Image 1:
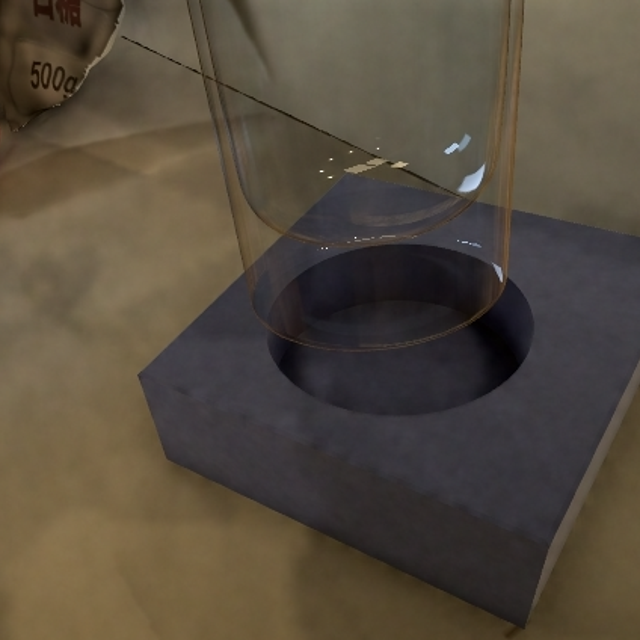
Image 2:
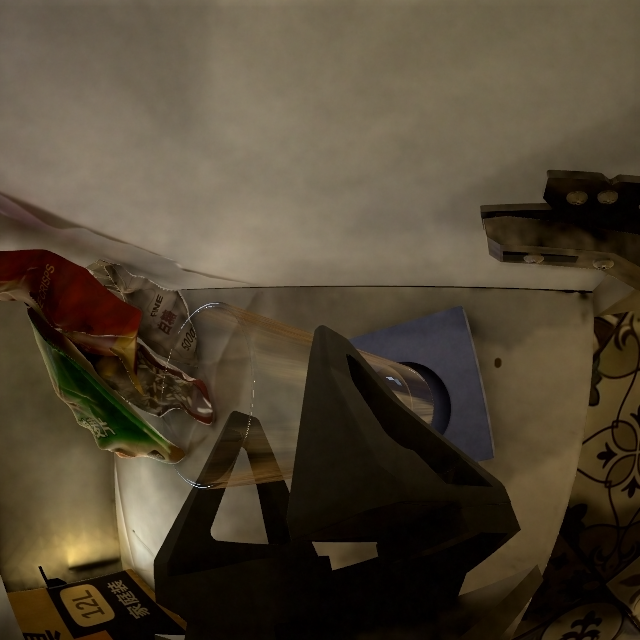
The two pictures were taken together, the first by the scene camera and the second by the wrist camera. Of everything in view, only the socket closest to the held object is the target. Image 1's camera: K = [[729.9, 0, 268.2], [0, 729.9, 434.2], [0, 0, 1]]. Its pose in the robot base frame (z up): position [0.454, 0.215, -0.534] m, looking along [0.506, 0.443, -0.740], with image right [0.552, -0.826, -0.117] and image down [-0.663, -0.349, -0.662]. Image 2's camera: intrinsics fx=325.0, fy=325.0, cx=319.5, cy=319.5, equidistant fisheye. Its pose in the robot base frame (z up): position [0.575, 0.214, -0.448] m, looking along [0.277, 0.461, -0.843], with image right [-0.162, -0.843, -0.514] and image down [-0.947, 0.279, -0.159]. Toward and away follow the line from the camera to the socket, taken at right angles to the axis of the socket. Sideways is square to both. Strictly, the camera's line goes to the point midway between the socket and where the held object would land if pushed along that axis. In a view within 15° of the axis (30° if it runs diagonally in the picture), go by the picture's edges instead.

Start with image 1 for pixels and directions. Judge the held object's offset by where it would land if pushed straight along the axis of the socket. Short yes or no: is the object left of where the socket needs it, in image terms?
Yes

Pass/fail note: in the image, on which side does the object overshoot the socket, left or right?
Left

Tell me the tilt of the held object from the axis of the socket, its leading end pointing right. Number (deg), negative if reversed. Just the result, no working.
4

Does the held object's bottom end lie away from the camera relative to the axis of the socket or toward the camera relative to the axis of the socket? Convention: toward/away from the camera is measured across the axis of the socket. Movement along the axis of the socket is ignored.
away

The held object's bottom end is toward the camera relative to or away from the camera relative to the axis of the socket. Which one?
away

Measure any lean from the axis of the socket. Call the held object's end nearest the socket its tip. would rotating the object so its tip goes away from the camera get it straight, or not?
yes

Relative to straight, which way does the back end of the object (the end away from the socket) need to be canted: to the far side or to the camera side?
Camera side
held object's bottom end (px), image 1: (375, 289)
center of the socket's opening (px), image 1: (396, 319)
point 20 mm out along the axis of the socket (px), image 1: (397, 241)
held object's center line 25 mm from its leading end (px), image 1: (366, 175)
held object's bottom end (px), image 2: (392, 409)
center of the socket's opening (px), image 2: (404, 409)
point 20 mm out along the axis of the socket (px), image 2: (393, 412)
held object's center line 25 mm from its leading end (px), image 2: (370, 408)
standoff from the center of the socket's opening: 5.5 mm
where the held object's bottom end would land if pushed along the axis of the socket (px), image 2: (394, 408)
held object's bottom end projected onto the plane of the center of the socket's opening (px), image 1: (375, 309)
